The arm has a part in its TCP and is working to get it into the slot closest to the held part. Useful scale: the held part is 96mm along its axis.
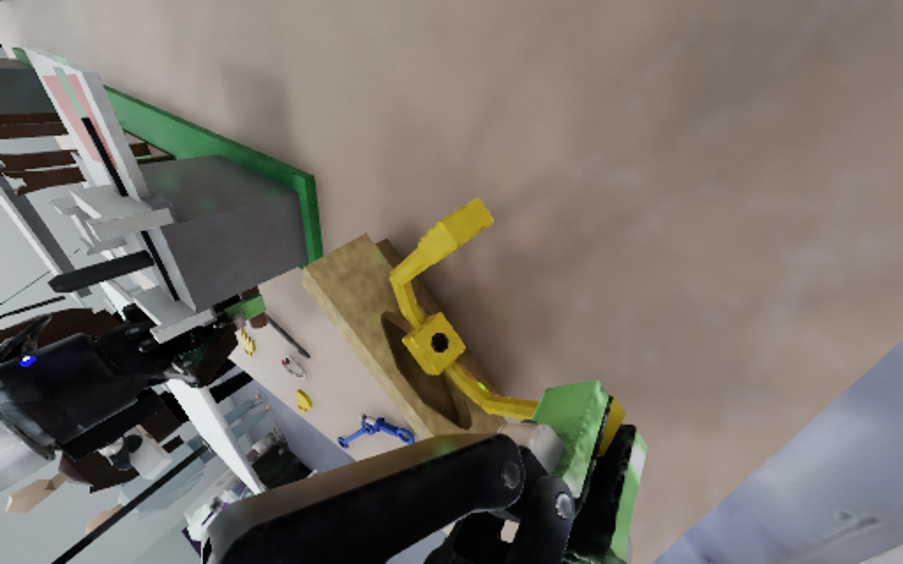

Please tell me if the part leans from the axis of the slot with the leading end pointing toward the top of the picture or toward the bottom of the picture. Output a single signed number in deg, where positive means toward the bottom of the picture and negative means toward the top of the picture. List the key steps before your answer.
Leading end at (428, 344)
50 mm back along its center line: (471, 337)
If it were straight, that would be at (469, 333)
The difference has a component of 3.8 px toward the bottom of the picture
At about 2.22 px/mm, that's 3.8 / 2.22 = 1.7 mm
Its back end leans asin(1.7 / 50) = 2° that way, so its leading end points toward the top of the picture
=> -2
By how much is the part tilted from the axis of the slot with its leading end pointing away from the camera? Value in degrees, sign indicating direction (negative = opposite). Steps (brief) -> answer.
If it were straight, the part would be seen about 22° from end-on
It's seen about 23° from end-on
Its back end leans 23 - 22 = 1° further from the camera, so its leading end points nearer to the camera
=> -1
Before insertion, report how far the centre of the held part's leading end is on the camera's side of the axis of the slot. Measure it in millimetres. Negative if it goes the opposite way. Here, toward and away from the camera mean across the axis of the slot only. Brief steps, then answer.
Leading end at (428, 344), slot at (427, 370)
Gap along the axis ≈ 1.0 mm
Pushed straight in, it lands at (428, 344)
Its miss has a component of 4.4 px further from the camera
Scale that way ≈ 1.59 px/mm
Offset = 4.4 / 1.59 = 2.8 mm
=> -2.8
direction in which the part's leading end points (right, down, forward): [-0.45, 0.24, 0.86]
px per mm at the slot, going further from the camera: 1.6
